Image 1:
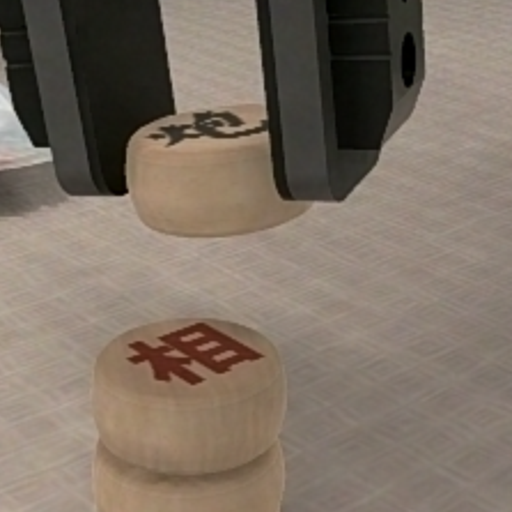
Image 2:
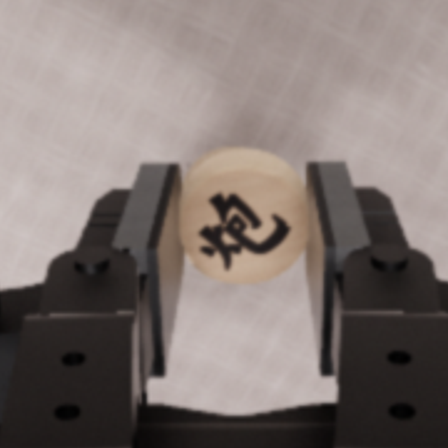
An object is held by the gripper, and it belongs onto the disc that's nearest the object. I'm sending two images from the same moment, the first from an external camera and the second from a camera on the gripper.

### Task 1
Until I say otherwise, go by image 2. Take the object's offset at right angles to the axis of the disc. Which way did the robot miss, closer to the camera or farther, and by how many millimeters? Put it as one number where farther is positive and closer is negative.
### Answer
-12.9 mm

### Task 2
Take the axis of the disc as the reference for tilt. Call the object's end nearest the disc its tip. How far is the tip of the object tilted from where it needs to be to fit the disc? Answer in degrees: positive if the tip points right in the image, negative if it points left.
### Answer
+6°

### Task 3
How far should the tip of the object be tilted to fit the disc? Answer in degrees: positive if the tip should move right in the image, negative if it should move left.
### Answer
-6°

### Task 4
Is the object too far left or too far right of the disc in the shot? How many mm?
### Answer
Right, 2.8 mm
